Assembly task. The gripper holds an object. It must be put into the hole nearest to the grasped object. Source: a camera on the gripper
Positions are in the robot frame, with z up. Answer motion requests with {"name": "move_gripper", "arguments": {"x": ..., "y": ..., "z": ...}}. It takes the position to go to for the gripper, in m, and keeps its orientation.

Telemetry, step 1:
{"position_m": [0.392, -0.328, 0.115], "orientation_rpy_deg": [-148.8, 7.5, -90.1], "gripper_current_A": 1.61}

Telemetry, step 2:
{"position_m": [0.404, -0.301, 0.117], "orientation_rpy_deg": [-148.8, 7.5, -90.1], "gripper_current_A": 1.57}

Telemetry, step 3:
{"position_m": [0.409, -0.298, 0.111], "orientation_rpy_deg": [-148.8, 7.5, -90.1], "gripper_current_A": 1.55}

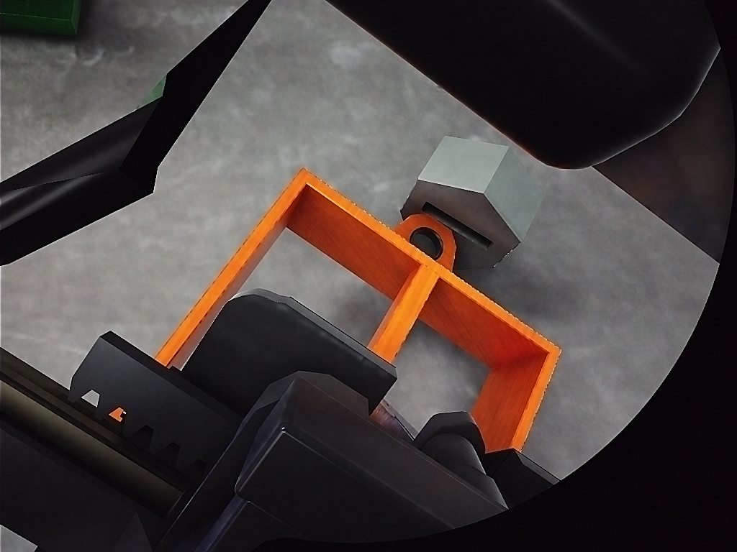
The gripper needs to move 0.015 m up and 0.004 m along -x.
{"name": "move_gripper", "arguments": {"x": 0.405, "y": -0.298, "z": 0.126}}

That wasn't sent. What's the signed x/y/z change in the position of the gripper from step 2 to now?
[0.005, 0.003, -0.006]

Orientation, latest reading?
[-148.8, 7.5, -90.1]

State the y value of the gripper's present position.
-0.298 m
